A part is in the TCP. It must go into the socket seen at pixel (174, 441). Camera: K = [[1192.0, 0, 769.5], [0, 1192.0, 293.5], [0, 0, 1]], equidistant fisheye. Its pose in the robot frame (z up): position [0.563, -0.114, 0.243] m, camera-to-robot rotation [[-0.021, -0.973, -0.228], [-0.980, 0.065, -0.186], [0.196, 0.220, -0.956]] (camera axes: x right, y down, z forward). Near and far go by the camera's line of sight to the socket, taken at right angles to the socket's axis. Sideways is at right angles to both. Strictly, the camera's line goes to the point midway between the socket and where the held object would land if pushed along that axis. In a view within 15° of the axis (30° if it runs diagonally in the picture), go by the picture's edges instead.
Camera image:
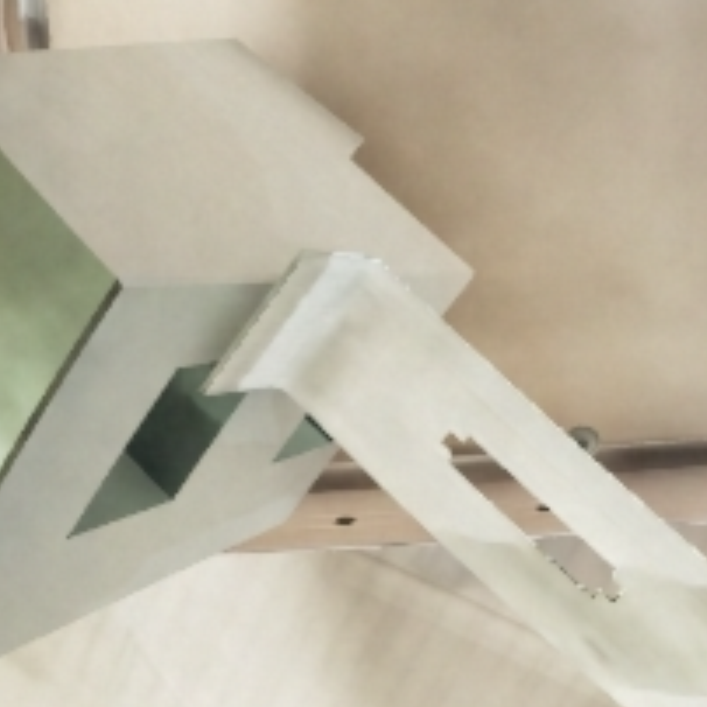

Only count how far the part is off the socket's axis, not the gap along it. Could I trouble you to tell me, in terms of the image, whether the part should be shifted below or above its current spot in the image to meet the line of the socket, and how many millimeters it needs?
Below, 18.6 mm
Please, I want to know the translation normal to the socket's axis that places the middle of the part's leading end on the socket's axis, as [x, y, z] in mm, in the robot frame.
[-13.8, 13.5, 1.9]
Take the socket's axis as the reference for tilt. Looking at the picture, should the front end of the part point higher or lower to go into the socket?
lower
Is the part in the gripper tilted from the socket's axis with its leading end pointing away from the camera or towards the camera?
Away
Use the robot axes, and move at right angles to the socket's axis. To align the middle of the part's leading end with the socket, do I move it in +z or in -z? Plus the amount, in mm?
1.9 mm +z
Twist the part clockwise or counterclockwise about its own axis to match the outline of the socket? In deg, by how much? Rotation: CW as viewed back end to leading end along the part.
1° clockwise
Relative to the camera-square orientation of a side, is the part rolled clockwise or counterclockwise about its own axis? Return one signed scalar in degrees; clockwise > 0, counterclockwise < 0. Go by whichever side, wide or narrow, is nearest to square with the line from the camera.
-20
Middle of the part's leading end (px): (289, 319)
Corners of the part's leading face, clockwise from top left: (301, 248), (374, 254), (279, 380), (198, 391)
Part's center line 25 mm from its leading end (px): (452, 480)
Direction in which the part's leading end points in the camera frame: [-0.75, -0.65, 0.07]
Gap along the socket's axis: 2.0 mm
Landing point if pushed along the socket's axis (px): (276, 307)
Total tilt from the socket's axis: 3°
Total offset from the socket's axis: 19.4 mm
